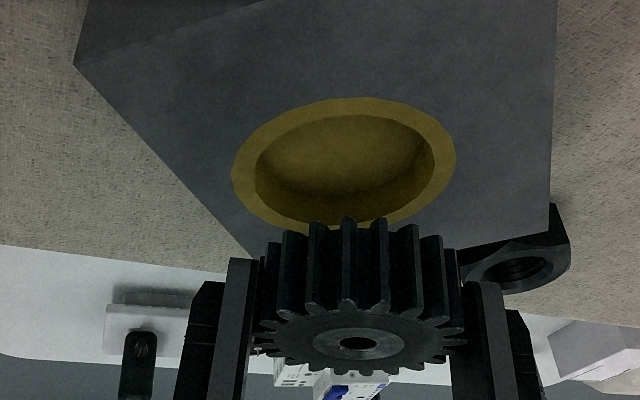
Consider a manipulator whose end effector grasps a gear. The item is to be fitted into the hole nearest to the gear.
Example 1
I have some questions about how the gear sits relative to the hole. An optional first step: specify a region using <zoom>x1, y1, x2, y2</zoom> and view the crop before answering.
<zoom>130, 30, 500, 400</zoom>
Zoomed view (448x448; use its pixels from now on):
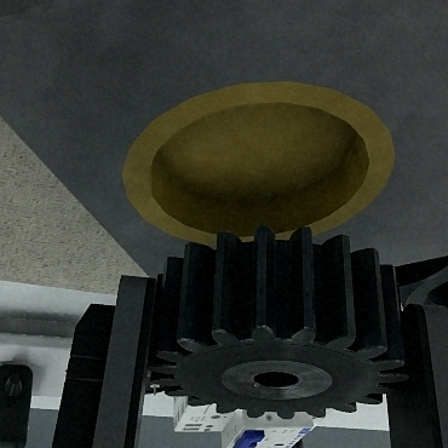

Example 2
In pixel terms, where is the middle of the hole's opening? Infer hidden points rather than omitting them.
[258, 178]

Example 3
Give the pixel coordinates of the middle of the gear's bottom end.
[276, 288]

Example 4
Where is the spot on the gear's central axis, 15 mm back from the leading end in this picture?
[276, 355]

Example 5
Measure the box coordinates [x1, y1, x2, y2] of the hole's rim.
[148, 102, 369, 236]

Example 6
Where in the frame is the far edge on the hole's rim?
[266, 235]

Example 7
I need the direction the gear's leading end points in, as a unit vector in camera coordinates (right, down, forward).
[0.04, -0.83, 0.56]

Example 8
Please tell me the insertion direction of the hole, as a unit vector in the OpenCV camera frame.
[-0.07, -0.82, 0.56]

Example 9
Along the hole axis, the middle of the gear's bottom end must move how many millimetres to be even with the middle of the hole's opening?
28 mm

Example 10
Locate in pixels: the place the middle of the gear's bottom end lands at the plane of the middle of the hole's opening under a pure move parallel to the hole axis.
[263, 183]

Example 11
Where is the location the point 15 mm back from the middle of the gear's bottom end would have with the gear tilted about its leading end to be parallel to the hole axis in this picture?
[284, 355]

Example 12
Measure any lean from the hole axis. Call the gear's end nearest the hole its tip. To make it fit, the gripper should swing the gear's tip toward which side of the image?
Left

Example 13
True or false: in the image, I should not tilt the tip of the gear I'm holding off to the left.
False

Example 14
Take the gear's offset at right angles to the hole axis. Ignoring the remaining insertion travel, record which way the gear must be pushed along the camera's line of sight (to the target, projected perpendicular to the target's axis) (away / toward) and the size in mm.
Toward, 2 mm

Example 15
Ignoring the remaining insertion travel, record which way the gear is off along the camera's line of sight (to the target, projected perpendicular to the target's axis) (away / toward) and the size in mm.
Away, 2 mm

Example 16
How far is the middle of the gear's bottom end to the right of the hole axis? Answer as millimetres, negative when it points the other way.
1

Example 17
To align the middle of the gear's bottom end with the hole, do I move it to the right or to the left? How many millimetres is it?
Left, 1 mm

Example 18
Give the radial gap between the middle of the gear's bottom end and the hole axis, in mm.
2 mm
